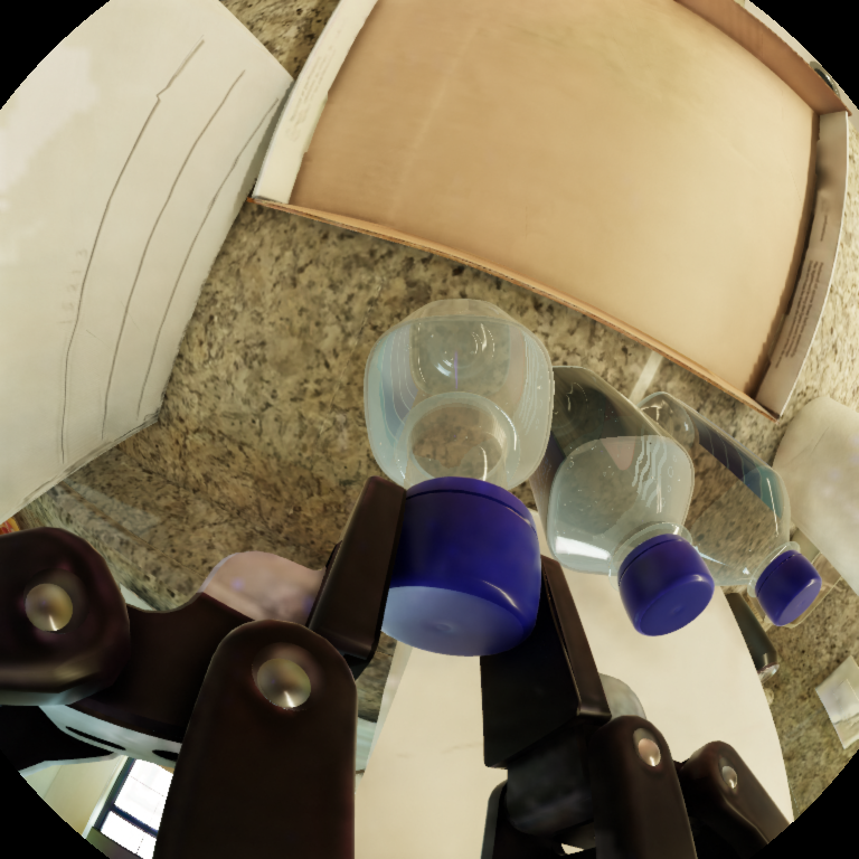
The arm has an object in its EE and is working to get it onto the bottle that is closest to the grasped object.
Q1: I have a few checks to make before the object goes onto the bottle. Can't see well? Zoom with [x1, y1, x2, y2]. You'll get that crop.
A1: [310, 340, 620, 650]
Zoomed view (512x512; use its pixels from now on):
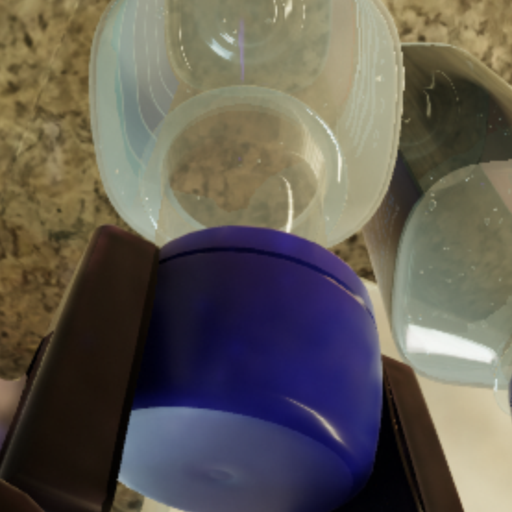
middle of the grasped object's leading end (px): (253, 310)
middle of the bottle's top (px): (240, 250)
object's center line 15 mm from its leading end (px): (231, 418)
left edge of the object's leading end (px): (136, 295)
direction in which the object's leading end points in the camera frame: [0.20, -0.56, 0.80]
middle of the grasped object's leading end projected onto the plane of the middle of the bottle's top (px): (253, 264)
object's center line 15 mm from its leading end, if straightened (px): (251, 402)
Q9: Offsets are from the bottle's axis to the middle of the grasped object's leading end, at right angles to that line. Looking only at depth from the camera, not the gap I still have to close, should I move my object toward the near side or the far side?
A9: Toward the near side.
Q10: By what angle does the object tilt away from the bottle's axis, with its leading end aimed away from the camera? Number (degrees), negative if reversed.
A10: -12
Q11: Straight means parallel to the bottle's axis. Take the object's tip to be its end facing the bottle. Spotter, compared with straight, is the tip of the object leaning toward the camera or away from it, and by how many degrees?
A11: Toward the camera, 12°
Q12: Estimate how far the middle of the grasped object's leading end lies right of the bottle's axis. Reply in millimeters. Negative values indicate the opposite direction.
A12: +2
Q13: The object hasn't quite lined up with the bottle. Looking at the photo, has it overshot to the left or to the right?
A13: It has overshot to the right.
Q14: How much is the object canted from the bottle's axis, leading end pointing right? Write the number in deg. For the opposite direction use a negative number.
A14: +7
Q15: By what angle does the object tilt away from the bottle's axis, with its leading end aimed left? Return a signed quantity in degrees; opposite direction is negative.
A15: -7
